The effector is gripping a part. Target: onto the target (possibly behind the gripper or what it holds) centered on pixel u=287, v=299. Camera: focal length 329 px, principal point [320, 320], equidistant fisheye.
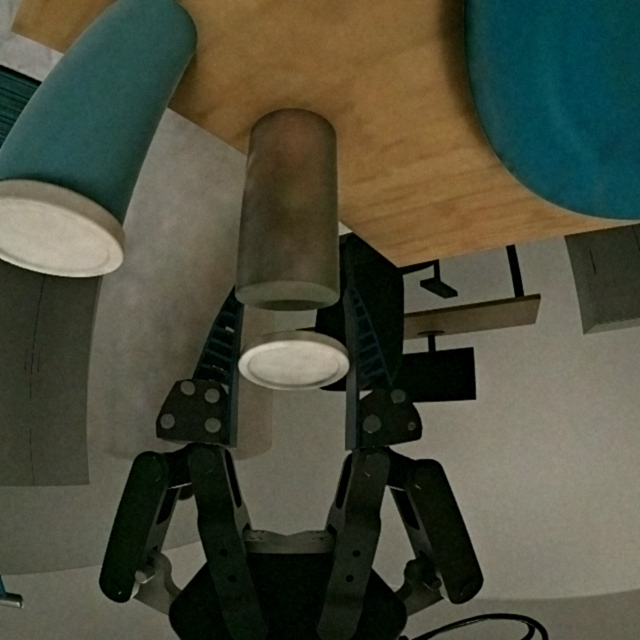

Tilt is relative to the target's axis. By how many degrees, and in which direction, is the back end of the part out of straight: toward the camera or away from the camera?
22°, toward the camera
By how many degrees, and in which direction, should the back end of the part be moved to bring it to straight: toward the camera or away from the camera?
22°, away from the camera
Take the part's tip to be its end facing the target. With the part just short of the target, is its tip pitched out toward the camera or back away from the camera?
Back away from the camera
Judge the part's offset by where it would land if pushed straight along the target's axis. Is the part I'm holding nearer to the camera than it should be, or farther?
It's farther than it should be.
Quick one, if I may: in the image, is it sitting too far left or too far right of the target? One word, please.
right
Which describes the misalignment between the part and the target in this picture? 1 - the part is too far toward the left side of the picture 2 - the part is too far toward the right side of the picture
2
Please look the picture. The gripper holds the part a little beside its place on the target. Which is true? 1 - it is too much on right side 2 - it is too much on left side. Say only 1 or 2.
1
